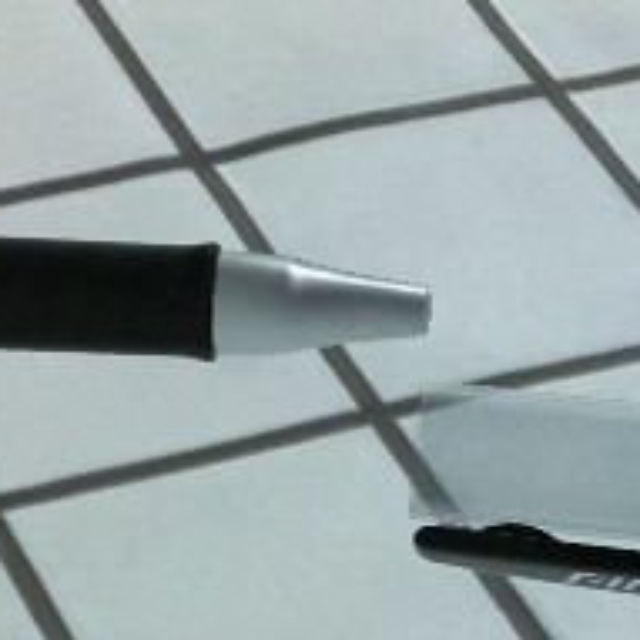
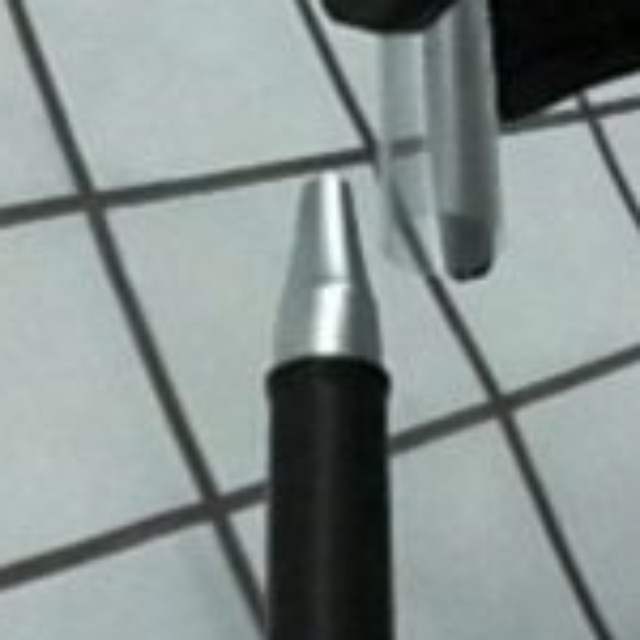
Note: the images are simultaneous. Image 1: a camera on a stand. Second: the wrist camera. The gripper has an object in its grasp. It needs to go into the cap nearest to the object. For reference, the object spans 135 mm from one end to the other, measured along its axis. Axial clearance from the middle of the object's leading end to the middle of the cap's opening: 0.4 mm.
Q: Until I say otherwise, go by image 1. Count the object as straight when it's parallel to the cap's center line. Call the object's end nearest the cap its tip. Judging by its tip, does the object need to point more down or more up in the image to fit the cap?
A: down

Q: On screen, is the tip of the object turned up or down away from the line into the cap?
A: up

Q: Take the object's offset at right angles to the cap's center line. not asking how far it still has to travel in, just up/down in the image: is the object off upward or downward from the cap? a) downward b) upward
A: b

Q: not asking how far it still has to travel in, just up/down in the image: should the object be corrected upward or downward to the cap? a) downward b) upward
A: a

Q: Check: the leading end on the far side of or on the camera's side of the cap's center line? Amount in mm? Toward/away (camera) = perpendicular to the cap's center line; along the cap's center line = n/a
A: Far side, 8.6 mm

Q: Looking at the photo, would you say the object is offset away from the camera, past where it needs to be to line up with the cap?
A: Yes
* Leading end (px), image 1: [430, 311]
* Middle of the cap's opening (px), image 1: [416, 450]
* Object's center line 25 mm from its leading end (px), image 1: [84, 297]
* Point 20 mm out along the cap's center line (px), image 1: [133, 422]
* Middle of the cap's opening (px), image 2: [444, 246]
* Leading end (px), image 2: [326, 184]
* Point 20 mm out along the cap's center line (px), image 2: [455, 483]
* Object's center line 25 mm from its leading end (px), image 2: [329, 513]
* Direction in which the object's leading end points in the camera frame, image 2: [-0.01, -0.85, 0.53]
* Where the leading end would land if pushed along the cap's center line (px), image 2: [326, 179]
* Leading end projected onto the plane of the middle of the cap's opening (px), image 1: [436, 312]

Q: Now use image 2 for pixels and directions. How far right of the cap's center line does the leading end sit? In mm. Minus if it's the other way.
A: -8.7

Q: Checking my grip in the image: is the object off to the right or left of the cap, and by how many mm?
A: Left, 8.7 mm

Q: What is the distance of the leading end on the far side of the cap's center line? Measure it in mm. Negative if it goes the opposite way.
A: -9.7

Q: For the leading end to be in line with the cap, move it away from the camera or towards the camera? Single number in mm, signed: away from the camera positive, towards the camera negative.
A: 9.7
